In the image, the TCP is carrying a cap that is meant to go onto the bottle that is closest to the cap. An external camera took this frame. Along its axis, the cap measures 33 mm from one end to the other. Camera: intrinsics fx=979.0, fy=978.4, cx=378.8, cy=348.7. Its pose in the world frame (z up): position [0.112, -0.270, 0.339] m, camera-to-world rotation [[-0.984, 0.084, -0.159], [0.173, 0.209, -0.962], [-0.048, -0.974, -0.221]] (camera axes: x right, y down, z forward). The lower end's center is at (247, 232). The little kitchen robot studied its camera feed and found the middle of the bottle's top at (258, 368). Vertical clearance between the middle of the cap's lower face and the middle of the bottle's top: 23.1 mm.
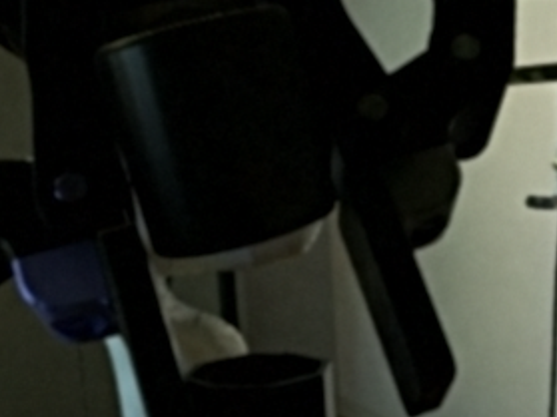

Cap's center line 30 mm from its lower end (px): (194, 46)
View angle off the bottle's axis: 77°
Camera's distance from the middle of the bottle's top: 16.7 cm
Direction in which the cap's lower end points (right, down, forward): [0.23, 0.93, 0.30]
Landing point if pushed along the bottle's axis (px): (258, 368)

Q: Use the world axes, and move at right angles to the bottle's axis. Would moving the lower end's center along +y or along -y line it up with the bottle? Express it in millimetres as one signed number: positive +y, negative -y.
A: 0

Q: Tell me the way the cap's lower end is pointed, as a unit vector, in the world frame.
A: [-0.20, -0.05, -0.98]

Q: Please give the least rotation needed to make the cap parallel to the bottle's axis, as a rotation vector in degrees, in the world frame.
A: [3, -12, 0]

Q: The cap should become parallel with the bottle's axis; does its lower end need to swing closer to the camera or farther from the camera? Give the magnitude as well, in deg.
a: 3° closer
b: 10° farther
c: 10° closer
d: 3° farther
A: a

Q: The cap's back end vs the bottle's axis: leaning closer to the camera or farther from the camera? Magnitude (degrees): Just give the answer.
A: Closer, 3°

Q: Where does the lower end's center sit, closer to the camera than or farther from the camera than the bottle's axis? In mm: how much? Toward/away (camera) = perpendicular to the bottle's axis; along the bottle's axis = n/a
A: 0 mm

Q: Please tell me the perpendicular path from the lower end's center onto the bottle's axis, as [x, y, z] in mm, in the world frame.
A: [0.0, -0.1, 0.0]

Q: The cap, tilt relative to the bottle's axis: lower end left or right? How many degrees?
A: Right, 11°

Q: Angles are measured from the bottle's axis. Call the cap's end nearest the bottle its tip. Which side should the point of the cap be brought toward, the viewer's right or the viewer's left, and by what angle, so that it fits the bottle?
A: The viewer's left, 11°
